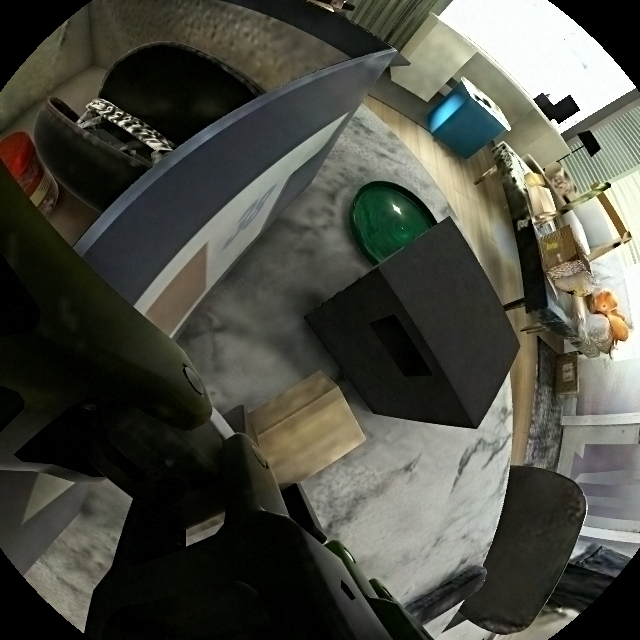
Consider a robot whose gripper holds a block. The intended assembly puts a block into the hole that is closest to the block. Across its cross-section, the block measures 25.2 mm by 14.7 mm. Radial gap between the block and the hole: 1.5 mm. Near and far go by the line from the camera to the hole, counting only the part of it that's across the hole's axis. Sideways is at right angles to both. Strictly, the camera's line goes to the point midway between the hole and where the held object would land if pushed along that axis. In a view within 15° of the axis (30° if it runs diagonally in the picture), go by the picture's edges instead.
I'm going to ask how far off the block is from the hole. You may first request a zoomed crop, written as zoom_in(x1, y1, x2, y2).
zoom_in(230, 240, 480, 490)
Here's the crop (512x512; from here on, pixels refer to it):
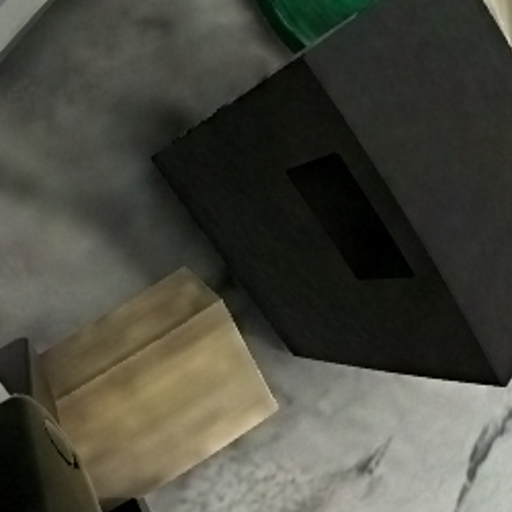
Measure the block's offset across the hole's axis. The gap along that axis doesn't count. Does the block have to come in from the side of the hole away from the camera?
No
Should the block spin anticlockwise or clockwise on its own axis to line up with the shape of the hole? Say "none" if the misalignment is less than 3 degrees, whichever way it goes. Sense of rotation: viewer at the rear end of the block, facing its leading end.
anticlockwise
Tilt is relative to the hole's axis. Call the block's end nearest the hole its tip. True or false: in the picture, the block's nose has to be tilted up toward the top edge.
True
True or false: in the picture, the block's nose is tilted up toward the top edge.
False
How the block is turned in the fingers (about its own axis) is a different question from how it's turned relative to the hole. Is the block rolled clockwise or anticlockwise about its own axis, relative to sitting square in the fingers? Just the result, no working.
clockwise
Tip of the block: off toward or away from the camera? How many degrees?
Toward, 7.8°
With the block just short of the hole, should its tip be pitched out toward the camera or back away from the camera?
Back away from the camera
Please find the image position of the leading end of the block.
(232, 338)
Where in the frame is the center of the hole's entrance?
(349, 222)
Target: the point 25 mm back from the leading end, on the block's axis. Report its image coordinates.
(102, 421)
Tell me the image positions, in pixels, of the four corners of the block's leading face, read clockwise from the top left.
(184, 264), (222, 298), (280, 409), (240, 369)
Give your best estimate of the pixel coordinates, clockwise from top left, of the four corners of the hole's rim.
(284, 170), (337, 151), (416, 277), (357, 280)
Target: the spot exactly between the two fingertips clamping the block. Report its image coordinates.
(33, 447)
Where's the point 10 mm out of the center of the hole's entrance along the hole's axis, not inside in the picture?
(316, 255)
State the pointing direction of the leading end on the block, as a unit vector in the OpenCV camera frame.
[0.84, -0.49, 0.24]
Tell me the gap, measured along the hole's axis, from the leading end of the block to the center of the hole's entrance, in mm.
32.6 mm
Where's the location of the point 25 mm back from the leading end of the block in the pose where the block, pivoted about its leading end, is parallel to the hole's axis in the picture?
(116, 441)
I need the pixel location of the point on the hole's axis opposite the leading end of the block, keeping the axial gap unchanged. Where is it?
(229, 339)
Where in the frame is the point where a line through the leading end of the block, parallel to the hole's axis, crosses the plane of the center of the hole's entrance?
(353, 220)
